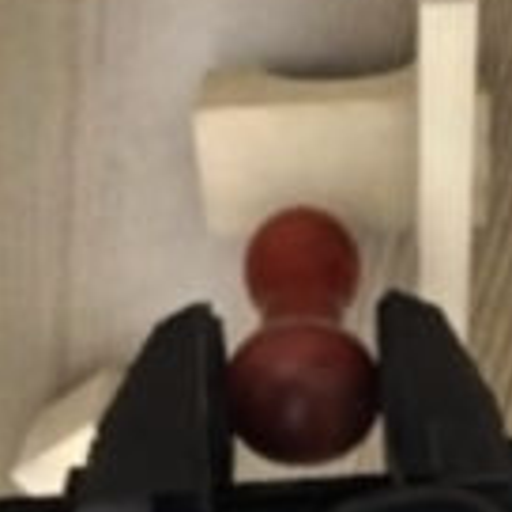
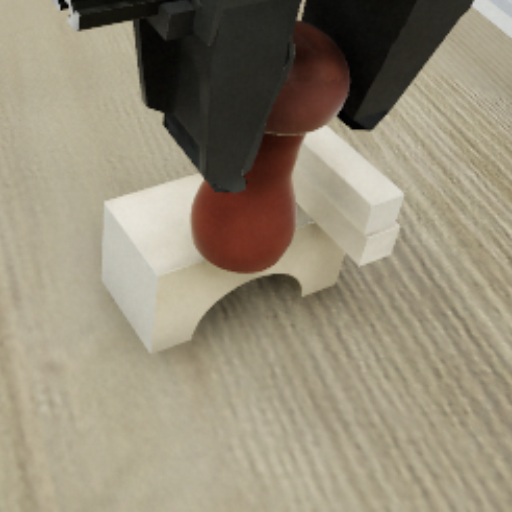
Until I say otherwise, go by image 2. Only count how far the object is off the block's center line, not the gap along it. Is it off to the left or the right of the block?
right

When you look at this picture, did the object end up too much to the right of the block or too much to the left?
right

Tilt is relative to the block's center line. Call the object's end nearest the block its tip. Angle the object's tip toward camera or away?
toward

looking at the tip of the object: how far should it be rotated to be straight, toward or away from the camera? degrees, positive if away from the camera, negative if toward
-3°

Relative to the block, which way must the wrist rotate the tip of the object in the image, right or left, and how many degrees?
Right, 3 degrees

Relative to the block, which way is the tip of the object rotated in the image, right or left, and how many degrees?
Left, 3 degrees

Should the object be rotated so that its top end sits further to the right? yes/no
no

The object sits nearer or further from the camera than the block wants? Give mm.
Nearer, 13.5 mm.

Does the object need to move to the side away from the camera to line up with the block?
Yes
